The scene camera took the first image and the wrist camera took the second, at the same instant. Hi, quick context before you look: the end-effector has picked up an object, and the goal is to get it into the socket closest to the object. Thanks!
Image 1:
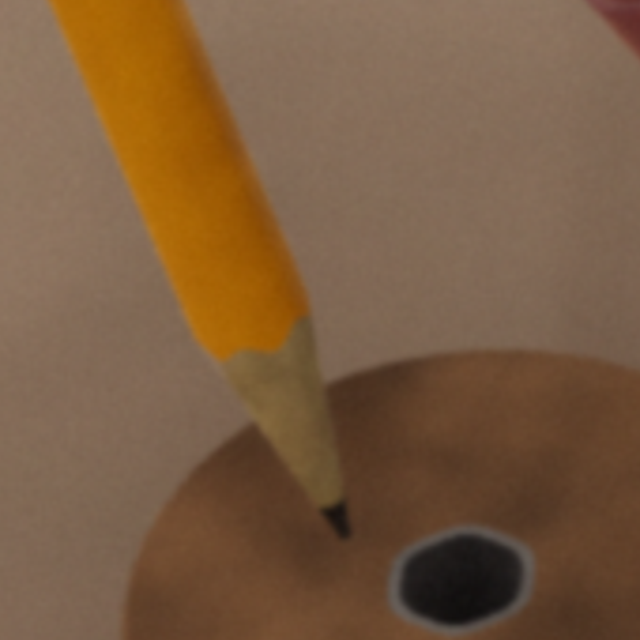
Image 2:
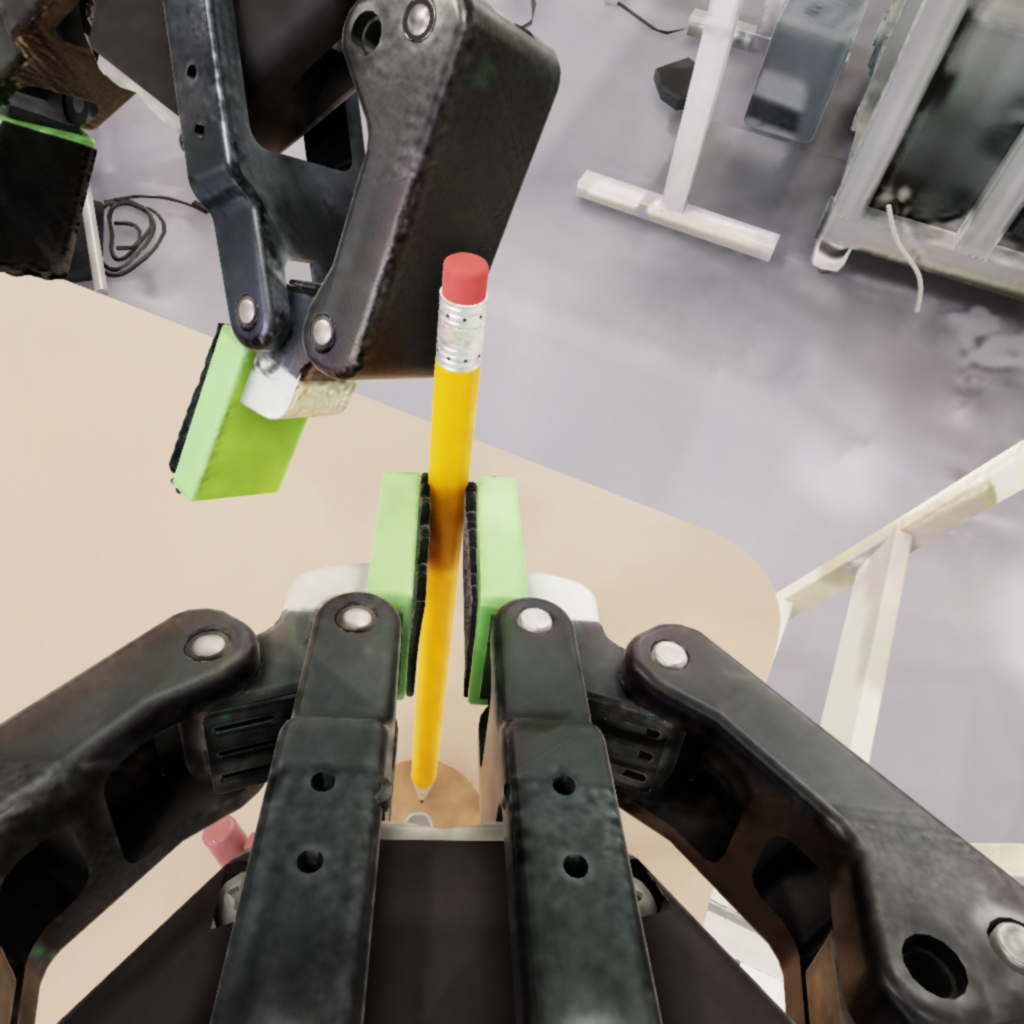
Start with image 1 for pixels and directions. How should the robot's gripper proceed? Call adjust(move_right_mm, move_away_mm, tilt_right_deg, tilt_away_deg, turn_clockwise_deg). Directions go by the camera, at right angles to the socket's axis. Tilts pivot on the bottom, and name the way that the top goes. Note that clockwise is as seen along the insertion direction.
adjust(6.6, -2.4, 10, -5, 0)
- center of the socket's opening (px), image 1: (461, 579)
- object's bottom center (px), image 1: (346, 537)
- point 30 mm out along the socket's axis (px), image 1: (400, 223)
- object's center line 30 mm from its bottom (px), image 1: (189, 171)
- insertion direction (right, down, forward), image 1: [0.11, 0.75, 0.65]
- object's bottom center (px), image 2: (421, 802)
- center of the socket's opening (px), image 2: (417, 827)
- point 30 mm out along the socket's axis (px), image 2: (414, 805)
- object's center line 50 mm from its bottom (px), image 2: (428, 722)
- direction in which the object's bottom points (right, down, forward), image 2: [-0.12, 0.69, 0.71]
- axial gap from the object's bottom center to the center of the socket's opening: 3.0 mm
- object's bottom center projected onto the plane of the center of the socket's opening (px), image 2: (421, 804)
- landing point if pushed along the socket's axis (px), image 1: (352, 572)
